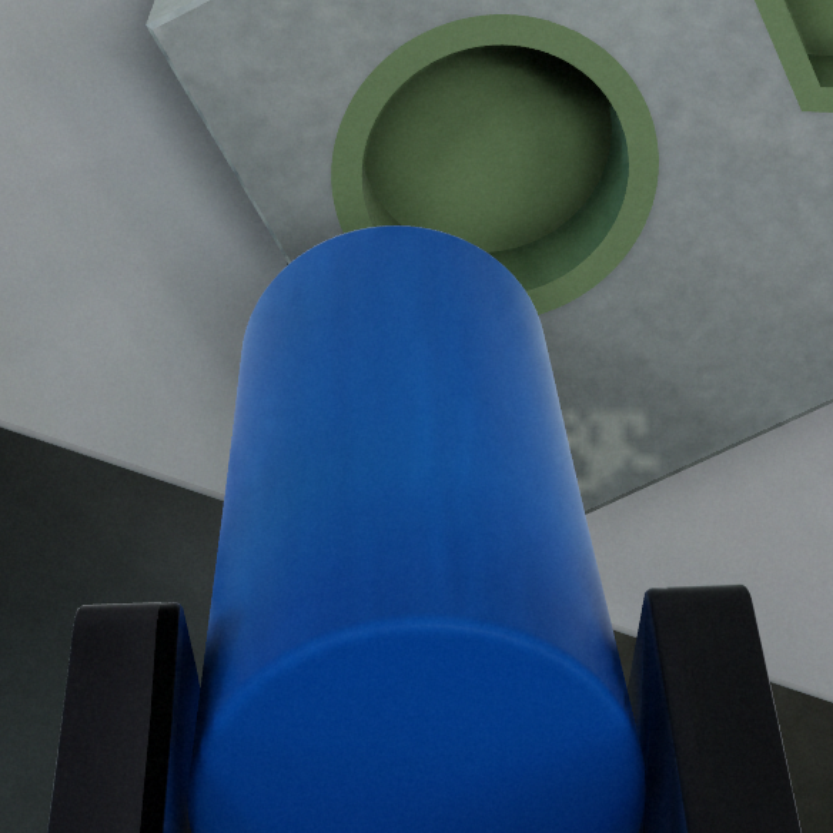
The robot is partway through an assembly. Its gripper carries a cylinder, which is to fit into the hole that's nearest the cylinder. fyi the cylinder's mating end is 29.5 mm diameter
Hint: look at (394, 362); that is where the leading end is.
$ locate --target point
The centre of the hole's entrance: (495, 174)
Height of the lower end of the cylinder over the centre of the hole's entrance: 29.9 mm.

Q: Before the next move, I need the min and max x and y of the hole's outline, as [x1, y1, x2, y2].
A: [361, 44, 628, 296]
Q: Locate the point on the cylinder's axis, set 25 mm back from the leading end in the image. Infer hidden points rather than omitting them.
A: (400, 506)
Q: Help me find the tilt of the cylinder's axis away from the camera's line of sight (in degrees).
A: 29
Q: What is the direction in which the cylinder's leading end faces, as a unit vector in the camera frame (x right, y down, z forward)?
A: [-0.06, -0.42, 0.91]
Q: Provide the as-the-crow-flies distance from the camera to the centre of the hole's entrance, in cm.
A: 18.4 cm
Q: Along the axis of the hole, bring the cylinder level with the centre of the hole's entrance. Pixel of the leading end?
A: (384, 239)
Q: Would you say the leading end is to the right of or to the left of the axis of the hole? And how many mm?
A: 13.5 mm left
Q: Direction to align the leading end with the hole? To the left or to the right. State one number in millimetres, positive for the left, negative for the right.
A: -13.5
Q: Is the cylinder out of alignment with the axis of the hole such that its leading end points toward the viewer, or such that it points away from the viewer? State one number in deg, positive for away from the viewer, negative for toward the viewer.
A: -1
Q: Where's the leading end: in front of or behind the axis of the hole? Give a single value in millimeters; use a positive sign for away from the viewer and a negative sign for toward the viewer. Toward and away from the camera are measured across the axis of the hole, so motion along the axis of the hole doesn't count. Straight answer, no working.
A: 5.7
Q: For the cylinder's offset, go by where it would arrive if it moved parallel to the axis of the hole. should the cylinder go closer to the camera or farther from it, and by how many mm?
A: closer to the camera, 5.7 mm
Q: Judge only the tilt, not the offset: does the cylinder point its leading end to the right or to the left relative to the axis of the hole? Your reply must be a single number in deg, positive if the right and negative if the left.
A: 1
